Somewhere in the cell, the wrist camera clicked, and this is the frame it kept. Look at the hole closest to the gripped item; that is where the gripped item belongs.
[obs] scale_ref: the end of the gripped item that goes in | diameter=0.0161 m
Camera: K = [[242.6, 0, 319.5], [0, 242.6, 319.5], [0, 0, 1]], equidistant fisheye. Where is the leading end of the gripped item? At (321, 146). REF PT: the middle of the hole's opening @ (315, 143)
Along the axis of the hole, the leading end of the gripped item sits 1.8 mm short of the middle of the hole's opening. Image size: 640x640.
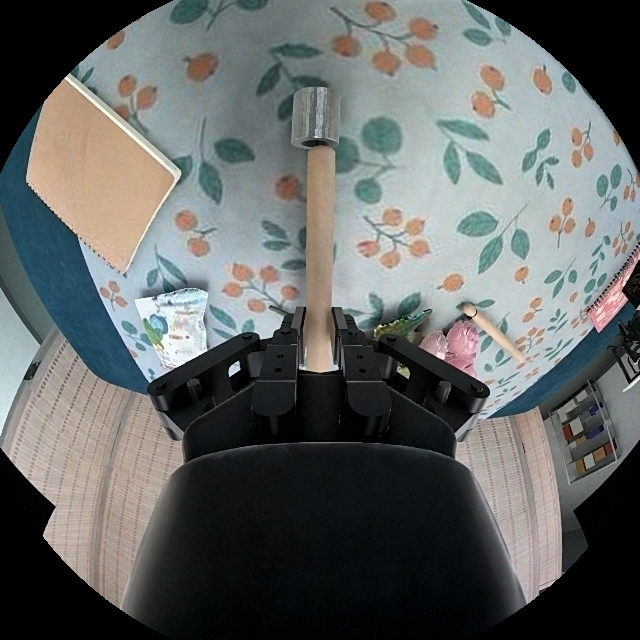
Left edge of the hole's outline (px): (300, 143)
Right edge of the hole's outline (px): (329, 144)
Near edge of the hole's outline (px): (315, 140)
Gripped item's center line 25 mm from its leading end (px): (320, 185)
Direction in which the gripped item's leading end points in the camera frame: [0.02, -0.93, -0.37]
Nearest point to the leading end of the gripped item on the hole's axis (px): (314, 146)
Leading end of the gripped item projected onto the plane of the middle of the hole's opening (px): (321, 144)
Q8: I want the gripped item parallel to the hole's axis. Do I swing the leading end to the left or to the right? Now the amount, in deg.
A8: 1° right
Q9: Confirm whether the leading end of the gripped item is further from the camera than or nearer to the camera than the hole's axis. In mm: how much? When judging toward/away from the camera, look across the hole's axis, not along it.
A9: Can't tell exactly from this view: somewhere between 9.0 mm nearer and 1.0 mm further. A closer look or another angle would help.
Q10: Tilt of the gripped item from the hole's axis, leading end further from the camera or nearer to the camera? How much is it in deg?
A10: 4° further
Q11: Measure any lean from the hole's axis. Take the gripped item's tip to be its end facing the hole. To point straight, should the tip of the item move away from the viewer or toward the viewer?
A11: toward
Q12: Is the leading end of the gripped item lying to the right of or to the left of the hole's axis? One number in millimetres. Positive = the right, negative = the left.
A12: 4.0
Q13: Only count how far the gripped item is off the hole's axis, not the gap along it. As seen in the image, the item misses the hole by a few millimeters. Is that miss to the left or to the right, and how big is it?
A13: To the right, 4.0 mm
